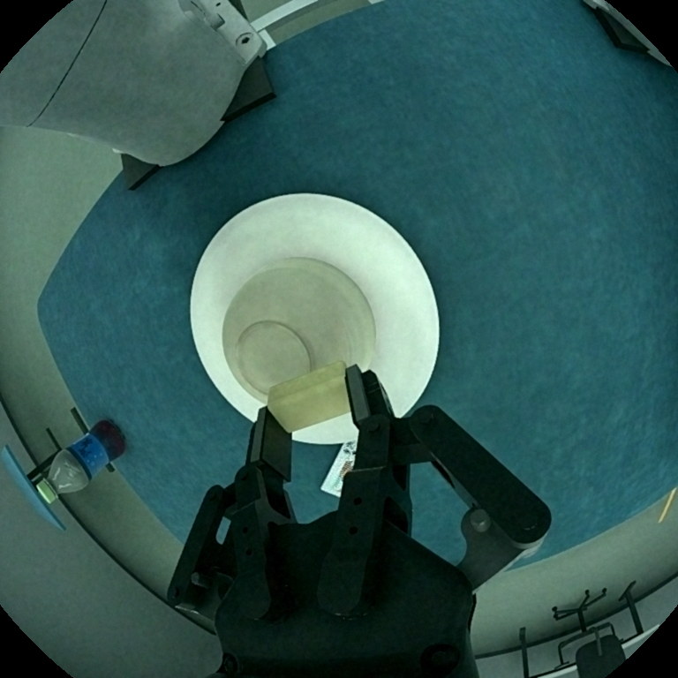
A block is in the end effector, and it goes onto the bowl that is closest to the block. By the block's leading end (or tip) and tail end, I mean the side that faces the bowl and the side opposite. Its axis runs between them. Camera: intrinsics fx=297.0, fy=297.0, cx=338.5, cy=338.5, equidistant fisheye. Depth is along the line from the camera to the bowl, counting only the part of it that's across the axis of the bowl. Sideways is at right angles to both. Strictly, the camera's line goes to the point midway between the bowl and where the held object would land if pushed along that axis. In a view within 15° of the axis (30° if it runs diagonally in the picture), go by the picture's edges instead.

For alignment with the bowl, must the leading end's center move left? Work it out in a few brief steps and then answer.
Leading end at (313, 388), bowl at (271, 361)
Gap along the axis ≈ 18.8 mm
Pushed straight on, it lands at (321, 372)
Its miss has a component of 46.5 px right
Scale that way ≈ 1.7 px/mm
Offset = 46.5 / 1.7 = 27.4 mm
Final answer: yes

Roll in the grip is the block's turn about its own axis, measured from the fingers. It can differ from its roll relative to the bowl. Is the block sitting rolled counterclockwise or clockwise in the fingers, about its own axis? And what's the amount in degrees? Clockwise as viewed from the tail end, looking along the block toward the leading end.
6 degrees clockwise

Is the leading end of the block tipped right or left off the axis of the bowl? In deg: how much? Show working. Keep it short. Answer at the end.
Leading end at (313, 388)
10 mm back along its center line: (314, 401)
If it were straight, that would be at (307, 397)
The difference has a component of 8.3 px right
At about 2.01 px/mm, that's 8.3 / 2.01 = 4.1 mm
Its tail end leans asin(4.1 / 10) = 24° that way, so its leading end points left
Final answer: 24 degrees left
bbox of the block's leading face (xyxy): [266, 357, 358, 414]
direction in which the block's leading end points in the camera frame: [-0.13, -0.56, 0.82]
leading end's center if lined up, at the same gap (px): (258, 374)
